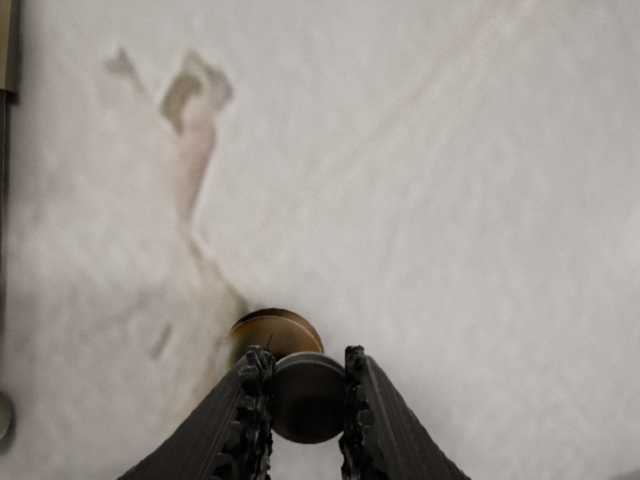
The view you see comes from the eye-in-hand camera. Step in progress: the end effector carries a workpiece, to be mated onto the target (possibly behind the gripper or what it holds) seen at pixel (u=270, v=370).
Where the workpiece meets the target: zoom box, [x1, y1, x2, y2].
[110, 130, 460, 480]
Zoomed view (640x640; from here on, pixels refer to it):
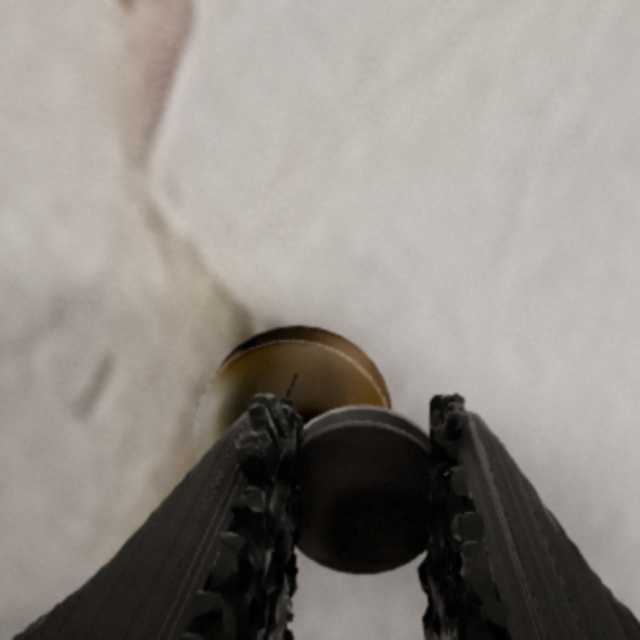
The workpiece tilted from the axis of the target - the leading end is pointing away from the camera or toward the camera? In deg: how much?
toward, 10°
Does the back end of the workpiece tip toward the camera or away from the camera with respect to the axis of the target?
away
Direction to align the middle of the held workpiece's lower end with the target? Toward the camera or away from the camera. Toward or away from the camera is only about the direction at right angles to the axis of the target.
away
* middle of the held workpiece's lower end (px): (362, 478)
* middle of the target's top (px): (292, 440)
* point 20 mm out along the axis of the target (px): (274, 510)
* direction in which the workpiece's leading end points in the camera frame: [0.01, -0.28, 0.96]
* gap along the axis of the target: 15.5 mm
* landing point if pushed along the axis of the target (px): (365, 428)
